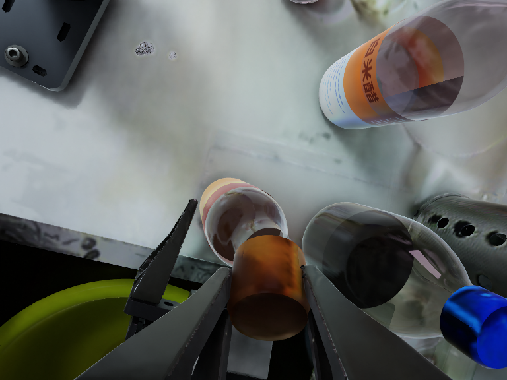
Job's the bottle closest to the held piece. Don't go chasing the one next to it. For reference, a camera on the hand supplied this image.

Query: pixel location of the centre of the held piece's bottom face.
[269, 262]

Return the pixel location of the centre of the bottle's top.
[268, 254]

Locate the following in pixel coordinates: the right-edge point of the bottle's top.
[294, 252]

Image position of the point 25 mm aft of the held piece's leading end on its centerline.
[268, 310]

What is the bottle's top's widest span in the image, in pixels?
55 px

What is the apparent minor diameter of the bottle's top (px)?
51 px

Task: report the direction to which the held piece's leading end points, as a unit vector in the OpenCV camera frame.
[0.05, -0.54, 0.84]

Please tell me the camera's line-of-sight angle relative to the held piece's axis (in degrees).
45 deg

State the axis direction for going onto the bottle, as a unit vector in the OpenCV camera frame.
[-0.20, -0.11, 0.97]

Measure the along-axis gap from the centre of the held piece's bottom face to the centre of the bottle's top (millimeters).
10 mm

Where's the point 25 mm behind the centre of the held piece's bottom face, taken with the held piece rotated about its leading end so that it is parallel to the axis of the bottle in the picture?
[286, 284]

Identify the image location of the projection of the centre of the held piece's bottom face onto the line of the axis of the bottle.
[273, 261]

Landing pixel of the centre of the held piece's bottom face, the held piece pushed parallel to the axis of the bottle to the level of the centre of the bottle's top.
[264, 255]

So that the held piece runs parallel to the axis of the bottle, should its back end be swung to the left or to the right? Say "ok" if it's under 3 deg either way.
right

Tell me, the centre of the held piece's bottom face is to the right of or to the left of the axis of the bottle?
left

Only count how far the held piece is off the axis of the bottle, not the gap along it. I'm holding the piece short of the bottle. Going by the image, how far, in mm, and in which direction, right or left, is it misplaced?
2 mm, left

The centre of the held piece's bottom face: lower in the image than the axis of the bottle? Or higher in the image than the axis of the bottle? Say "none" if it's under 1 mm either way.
none

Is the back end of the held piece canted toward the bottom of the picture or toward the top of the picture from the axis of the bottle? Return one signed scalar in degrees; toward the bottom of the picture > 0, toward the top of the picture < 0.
+27

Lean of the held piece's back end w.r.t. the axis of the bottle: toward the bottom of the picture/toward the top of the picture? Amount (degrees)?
down, 27 deg
